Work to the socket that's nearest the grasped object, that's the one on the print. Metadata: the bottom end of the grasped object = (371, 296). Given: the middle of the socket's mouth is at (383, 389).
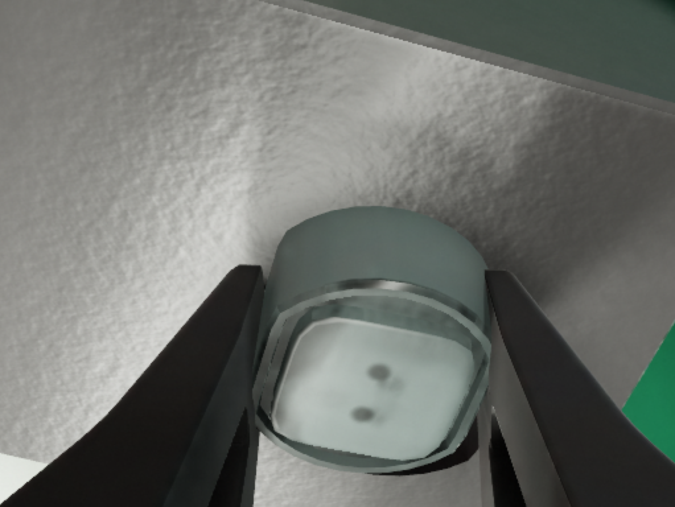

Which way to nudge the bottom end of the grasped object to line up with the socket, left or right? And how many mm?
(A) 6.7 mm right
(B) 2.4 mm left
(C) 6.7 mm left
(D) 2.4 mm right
D
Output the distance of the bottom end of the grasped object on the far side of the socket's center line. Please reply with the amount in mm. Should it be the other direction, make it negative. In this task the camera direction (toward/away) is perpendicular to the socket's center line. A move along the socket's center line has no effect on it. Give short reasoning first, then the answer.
Leading end at (371, 296), socket at (383, 389)
Gap along the axis ≈ 0.7 mm
Pushed straight in, it lands at (372, 291)
Its miss has a component of 96.6 px closer to the camera
Scale that way ≈ 5.97 px/mm
Offset = 96.6 / 5.97 = 16.2 mm
Answer: -16.2
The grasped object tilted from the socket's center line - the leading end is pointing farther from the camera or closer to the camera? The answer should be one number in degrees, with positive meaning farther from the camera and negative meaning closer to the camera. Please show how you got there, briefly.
If it were straight, the grasped object would be seen about 45° from end-on
It's seen about 44° from end-on
Its tail end leans 45 - 44 = 1° closer to the camera, so its leading end points farther from the camera
Answer: 1
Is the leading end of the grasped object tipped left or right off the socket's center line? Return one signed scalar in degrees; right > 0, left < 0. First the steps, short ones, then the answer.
Leading end at (371, 296)
10 mm back along its center line: (370, 364)
If it were straight, that would be at (364, 365)
The difference has a component of 6.1 px right
At about 9.49 px/mm, that's 6.1 / 9.49 = 0.6 mm
Its tail end leans asin(0.6 / 10) = 3° that way, so its leading end points left
Answer: -3
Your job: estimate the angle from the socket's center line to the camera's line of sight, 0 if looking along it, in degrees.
50°
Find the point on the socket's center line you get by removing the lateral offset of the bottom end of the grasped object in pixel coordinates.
(383, 394)
